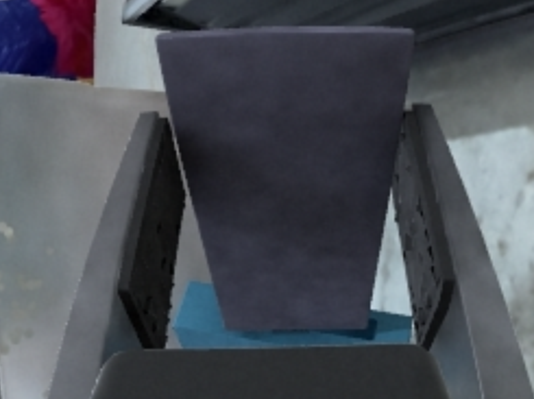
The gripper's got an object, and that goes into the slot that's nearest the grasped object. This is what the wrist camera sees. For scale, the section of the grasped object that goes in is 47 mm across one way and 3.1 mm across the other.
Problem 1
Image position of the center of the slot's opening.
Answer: [300, 318]
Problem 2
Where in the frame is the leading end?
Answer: [295, 327]
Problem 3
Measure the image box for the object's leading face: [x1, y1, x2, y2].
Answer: [225, 322, 366, 331]
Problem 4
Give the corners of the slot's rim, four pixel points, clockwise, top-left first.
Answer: [229, 295], [378, 319], [375, 341], [223, 316]
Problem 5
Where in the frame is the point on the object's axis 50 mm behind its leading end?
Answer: [291, 230]
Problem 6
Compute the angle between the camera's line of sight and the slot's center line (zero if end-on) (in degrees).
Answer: 30°
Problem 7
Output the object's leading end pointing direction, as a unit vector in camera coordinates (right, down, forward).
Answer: [-0.02, 0.54, 0.84]
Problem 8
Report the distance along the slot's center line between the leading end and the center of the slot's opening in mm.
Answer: 3.1 mm
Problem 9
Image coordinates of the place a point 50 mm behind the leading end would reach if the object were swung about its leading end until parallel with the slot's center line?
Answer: [291, 231]
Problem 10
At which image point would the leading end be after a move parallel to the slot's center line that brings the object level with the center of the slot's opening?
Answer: [296, 332]
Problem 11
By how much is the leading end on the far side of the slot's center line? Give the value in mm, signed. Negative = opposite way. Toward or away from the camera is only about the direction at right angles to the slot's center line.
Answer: -5.2
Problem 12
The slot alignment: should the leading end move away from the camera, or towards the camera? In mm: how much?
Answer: Away, 5.2 mm
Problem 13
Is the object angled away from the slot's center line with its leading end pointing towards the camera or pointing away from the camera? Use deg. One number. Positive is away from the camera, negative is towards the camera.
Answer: 0
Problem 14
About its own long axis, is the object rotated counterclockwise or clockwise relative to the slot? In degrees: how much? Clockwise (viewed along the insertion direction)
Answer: Counterclockwise, 12°
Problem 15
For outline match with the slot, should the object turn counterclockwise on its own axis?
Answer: No
